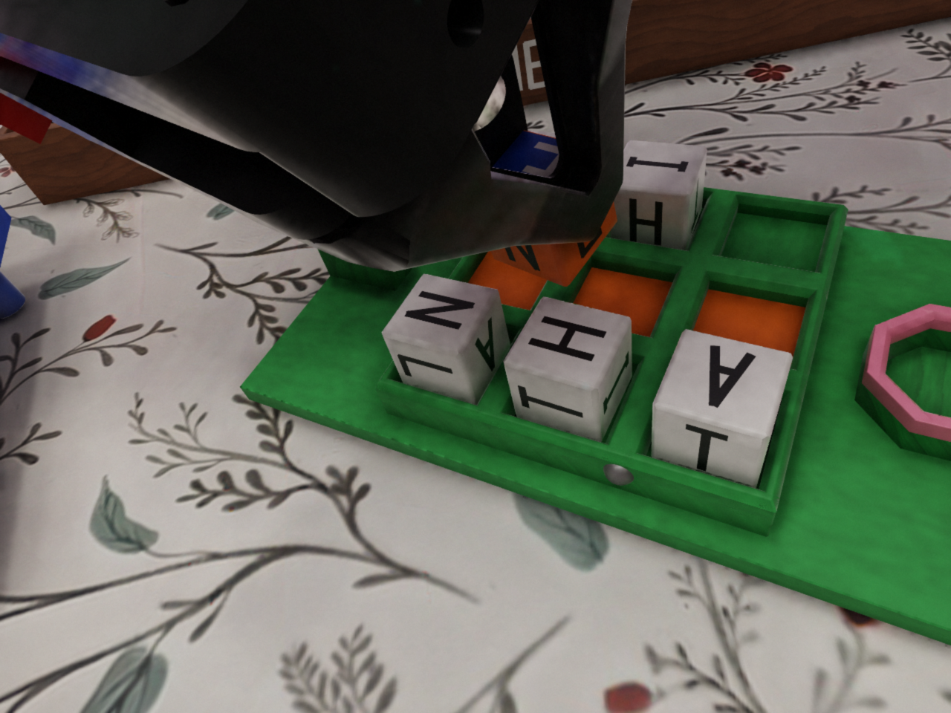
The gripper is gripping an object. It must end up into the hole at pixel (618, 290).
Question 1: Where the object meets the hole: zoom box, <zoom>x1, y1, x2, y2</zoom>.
<zoom>350, 20, 780, 450</zoom>
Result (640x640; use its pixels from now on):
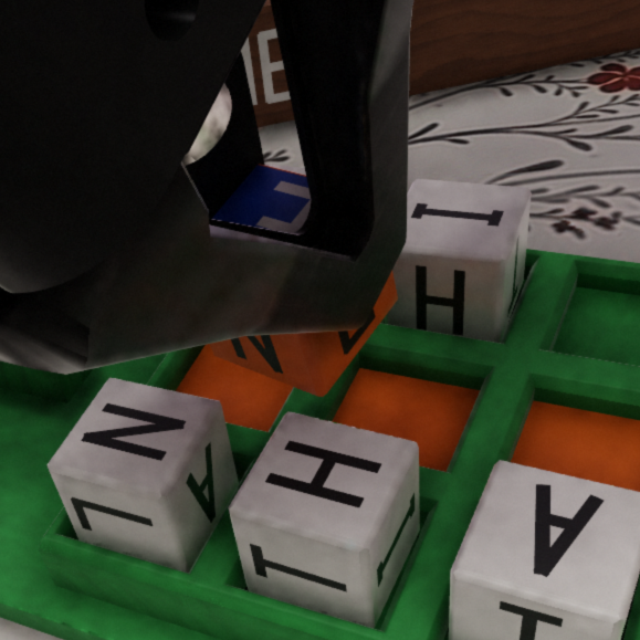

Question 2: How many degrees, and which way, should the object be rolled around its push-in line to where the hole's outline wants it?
13° counterclockwise.

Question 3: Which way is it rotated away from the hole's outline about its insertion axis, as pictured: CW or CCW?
CW

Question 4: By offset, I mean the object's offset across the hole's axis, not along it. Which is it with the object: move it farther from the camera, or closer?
Move it farther from the camera, 5 mm.

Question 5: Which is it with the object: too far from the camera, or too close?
Too close to the camera, 5 mm.

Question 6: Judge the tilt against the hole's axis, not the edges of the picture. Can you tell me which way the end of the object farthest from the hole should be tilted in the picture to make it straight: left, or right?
Right

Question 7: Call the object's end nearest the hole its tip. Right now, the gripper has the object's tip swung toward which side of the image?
Right

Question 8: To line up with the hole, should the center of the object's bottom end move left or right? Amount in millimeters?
Right, 13 mm

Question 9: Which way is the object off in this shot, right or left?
It's off to the left.

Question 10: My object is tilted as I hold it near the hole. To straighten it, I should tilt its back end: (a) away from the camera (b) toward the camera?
a

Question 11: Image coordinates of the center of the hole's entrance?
[399, 402]

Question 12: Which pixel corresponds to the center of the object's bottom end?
[305, 329]

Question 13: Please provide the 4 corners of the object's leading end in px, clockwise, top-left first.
[288, 263], [402, 299], [324, 403], [211, 358]

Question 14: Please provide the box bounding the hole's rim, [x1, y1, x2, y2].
[303, 341, 493, 471]

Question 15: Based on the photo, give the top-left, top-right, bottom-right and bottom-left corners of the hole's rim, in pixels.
[354, 341], [493, 366], [449, 471], [303, 438]

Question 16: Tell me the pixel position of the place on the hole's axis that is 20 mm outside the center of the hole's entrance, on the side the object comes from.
[396, 304]

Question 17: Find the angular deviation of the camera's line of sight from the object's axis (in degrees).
44°

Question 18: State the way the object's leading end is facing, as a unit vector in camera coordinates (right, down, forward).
[0.30, 0.53, 0.79]

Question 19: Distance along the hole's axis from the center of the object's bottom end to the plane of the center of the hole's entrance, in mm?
21 mm

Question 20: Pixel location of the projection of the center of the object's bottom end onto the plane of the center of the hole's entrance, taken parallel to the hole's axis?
[317, 432]
